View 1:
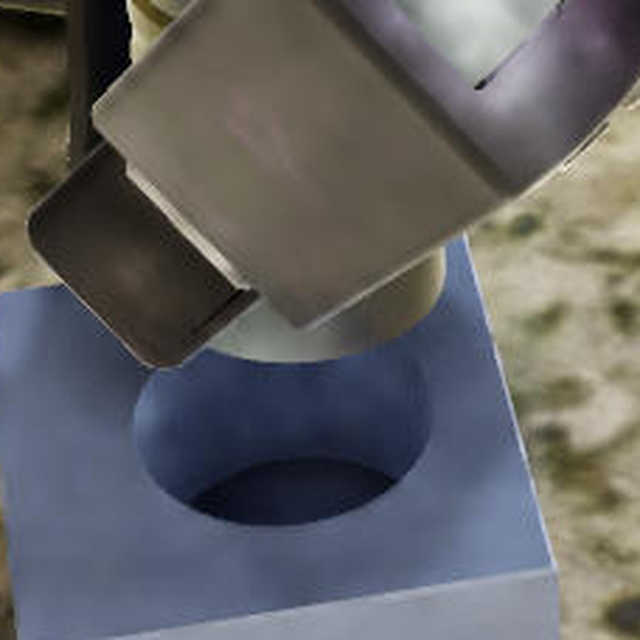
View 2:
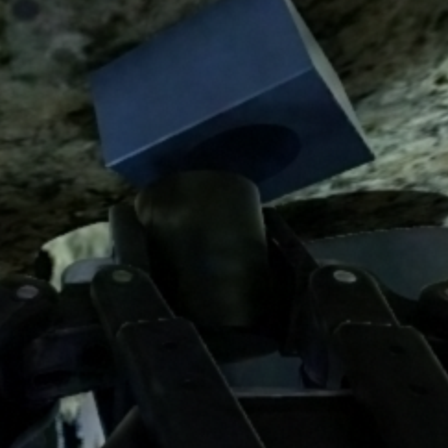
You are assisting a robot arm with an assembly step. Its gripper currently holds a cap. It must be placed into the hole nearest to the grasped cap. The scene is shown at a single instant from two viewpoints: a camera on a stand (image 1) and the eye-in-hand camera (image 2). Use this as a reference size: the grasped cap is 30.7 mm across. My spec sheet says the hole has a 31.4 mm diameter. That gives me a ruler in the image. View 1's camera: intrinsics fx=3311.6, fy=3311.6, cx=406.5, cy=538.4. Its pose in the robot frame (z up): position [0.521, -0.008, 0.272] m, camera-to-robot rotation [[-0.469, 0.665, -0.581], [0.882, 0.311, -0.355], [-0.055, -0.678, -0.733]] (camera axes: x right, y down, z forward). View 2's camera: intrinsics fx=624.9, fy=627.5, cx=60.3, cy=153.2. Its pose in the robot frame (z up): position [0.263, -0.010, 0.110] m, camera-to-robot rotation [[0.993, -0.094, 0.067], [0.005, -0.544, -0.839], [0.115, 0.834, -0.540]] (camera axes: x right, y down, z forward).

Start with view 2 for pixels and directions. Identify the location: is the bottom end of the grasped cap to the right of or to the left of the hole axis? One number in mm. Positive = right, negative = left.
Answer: -13.1
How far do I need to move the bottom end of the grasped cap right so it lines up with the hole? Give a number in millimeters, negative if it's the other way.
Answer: 13.1
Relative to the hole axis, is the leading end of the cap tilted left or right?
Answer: Right
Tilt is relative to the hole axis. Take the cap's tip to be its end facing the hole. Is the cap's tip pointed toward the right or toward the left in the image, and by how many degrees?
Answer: Toward the right, 8°
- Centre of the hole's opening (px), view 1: [283, 415]
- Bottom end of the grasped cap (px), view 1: [297, 274]
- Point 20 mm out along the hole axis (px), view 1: [267, 273]
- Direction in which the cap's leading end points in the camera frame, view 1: [0.02, 0.77, 0.64]
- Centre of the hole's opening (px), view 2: [239, 160]
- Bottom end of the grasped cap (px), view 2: [195, 199]
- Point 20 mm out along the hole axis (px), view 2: [261, 230]
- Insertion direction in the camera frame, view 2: [-0.12, -0.83, 0.54]
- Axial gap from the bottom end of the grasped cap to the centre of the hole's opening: 7.7 mm
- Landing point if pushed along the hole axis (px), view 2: [189, 174]
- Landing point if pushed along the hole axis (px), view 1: [303, 328]
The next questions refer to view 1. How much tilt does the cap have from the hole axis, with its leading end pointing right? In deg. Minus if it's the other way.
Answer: -3
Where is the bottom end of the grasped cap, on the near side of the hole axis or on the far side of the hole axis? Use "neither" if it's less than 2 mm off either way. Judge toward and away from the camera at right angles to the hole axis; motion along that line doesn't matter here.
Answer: Far side
